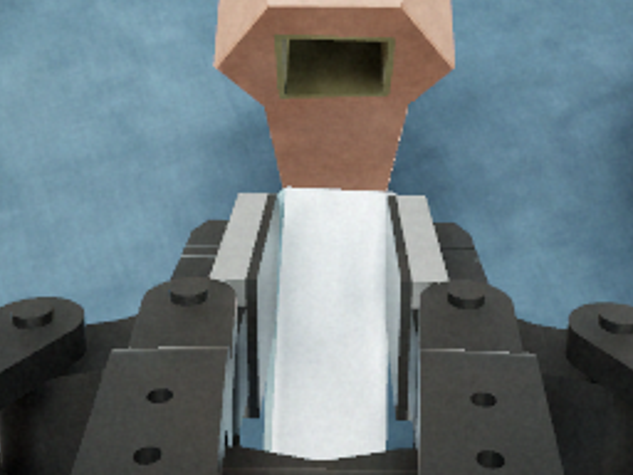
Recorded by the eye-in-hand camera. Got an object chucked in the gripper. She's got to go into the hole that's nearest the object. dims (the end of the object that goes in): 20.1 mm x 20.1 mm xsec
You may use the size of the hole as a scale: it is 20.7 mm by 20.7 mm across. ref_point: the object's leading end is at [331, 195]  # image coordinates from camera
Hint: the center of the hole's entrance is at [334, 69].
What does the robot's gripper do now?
Swing the object's back end 11° towards the camera, pivoting on its leading end. Twist it 11° counterclockwise, as seen from its back end. Then slide it straight in.

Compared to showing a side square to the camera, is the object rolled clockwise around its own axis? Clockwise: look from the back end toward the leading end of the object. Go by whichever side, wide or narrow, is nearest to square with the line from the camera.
Yes

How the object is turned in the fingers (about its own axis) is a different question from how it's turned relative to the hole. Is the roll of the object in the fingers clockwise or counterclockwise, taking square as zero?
Clockwise

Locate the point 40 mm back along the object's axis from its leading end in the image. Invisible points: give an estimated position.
[329, 421]

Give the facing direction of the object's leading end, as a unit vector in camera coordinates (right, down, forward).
[0.00, -0.95, 0.31]

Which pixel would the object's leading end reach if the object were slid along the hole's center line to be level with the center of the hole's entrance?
[332, 68]
